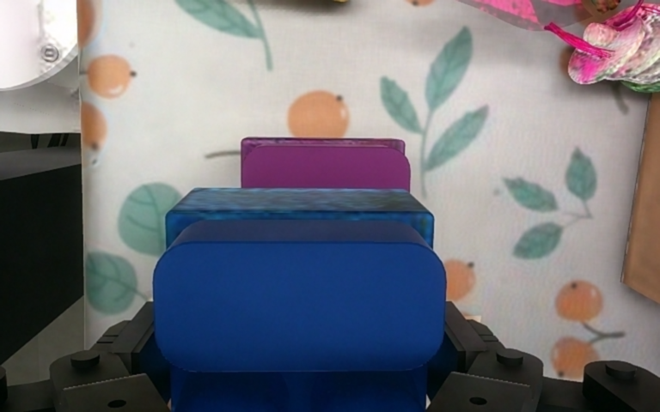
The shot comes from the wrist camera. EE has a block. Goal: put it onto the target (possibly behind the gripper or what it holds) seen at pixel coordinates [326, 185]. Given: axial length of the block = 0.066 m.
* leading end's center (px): (300, 293)
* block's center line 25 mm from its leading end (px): (300, 323)
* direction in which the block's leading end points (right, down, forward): [-0.05, -0.18, 0.98]
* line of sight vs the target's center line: 7°

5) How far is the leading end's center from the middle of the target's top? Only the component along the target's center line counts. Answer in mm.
Unclear from nearly end-on: roughly 25 to 48 mm. A side view would help.
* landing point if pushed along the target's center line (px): (298, 265)

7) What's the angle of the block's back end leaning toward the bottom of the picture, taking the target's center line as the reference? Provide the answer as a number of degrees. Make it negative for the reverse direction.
3

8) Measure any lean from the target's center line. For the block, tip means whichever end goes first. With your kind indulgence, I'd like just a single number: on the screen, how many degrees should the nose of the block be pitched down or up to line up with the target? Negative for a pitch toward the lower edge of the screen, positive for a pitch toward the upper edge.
-3°

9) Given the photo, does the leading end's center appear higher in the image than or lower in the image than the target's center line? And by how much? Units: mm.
27.9 mm lower
